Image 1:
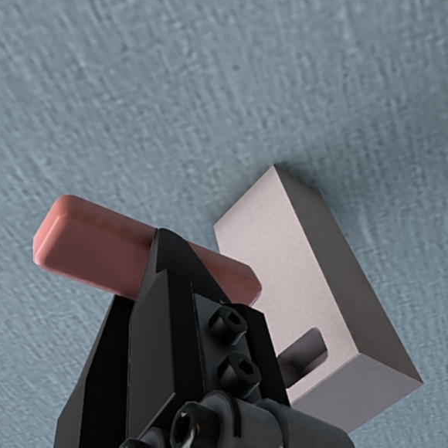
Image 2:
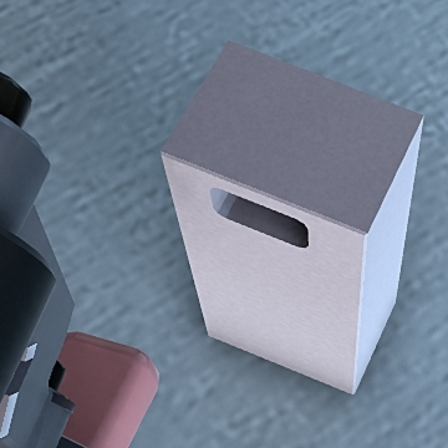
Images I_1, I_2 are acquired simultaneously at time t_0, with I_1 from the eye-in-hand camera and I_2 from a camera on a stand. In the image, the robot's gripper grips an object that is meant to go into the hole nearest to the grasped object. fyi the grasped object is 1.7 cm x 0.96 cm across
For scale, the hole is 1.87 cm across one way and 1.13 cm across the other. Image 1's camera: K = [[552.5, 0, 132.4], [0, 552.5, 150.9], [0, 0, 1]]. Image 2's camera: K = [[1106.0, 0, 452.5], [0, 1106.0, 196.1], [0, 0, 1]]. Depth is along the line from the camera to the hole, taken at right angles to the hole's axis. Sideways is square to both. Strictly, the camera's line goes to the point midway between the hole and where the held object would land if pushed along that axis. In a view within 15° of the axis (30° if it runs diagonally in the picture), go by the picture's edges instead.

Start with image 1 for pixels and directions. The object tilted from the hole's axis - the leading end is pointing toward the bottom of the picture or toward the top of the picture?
up

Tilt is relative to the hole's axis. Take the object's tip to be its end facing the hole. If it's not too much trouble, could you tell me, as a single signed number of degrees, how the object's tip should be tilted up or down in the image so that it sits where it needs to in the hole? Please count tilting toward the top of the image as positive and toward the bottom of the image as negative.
-5°

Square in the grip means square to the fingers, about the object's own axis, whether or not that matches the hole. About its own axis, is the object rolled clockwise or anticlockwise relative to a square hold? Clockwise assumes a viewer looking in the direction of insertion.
anticlockwise

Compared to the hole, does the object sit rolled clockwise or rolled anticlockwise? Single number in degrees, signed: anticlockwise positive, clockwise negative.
9

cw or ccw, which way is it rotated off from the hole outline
ccw

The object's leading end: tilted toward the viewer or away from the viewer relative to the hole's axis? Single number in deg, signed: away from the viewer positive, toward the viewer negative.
1

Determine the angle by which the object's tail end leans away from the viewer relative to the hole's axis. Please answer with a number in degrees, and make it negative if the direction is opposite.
-1

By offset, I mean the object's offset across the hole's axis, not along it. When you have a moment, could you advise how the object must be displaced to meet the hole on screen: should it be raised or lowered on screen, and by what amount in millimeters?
Lowered, 7 mm

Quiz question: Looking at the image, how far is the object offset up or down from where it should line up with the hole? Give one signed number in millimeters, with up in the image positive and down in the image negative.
+7 mm

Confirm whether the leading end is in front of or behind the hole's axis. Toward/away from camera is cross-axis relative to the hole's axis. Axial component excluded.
in front

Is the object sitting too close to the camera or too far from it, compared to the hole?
Too close
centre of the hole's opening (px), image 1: (300, 357)
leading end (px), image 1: (244, 300)
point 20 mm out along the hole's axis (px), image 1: (248, 333)
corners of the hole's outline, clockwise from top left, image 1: (273, 358), (317, 323), (330, 356), (283, 392)
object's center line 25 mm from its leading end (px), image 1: (165, 271)
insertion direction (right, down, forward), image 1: [0.82, 0.46, 0.34]
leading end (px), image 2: (115, 348)
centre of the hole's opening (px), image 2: (259, 218)
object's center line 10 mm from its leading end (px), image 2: (86, 403)
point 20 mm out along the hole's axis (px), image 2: (207, 316)
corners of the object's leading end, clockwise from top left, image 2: (64, 322), (151, 348), (165, 373), (81, 348)
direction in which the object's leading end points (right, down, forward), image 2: [0.30, -0.79, 0.53]
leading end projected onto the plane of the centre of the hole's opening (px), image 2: (204, 193)
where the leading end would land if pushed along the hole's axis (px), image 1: (328, 341)

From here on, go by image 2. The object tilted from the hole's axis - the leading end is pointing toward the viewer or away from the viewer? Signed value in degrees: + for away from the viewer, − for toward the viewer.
5

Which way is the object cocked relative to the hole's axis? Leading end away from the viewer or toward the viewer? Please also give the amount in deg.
5 degrees away
